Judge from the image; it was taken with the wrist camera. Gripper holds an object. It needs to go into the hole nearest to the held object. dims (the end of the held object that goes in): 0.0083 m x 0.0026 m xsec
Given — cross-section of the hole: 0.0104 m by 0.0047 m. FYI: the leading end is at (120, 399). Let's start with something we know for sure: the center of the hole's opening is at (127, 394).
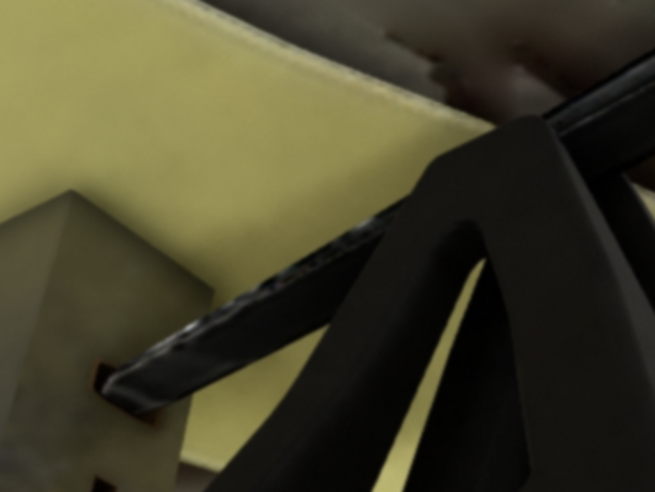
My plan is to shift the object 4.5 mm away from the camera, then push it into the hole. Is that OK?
Not yet. Swing the object's rear end 6° down in the image and 6° towards the camera, pivoting on its leading end. Then make that move, and slide it straight in.

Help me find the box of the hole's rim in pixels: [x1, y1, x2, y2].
[93, 362, 159, 425]

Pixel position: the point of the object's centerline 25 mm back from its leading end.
(277, 313)

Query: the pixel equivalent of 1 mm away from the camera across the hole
5.8

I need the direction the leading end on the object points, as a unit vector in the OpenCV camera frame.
[-0.81, 0.44, 0.38]

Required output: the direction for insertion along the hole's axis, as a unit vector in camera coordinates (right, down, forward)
[-0.81, 0.34, 0.47]

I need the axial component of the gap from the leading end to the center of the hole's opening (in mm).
3.1

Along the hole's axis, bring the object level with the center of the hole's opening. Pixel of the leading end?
(102, 405)
